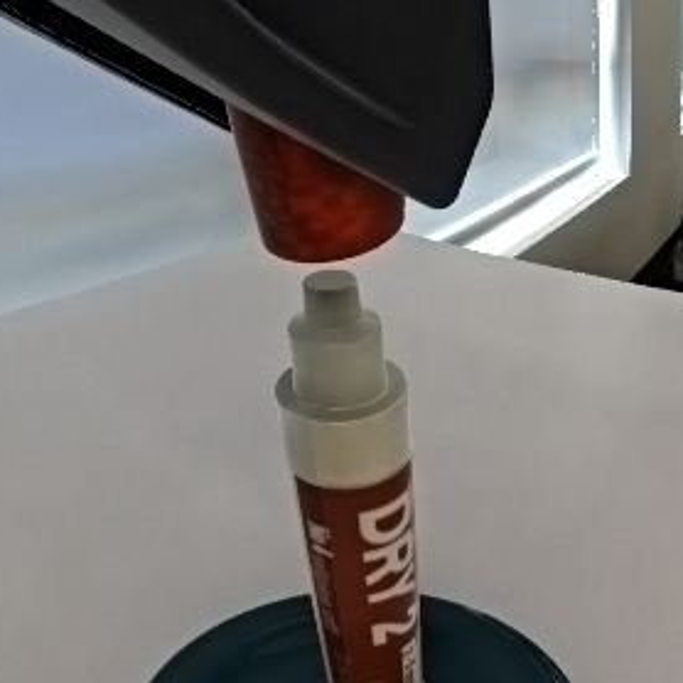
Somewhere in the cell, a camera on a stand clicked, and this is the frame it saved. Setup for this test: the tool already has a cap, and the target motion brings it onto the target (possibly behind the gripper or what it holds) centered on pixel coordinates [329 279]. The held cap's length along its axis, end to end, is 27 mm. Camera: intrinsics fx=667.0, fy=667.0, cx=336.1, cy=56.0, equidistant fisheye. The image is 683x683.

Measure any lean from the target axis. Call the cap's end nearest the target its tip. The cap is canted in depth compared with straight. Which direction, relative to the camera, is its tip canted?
Away from the camera

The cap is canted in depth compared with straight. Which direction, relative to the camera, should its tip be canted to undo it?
Toward the camera

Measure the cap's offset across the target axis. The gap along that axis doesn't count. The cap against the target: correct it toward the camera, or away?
away

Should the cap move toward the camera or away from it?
away

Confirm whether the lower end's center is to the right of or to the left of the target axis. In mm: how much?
Right, 0.8 mm
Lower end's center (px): (333, 226)
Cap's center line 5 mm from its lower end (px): (325, 181)
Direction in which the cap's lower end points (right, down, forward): [0.16, 0.97, 0.20]
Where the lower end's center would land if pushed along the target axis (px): (339, 323)
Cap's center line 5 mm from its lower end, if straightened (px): (330, 179)
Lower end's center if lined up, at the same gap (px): (324, 193)
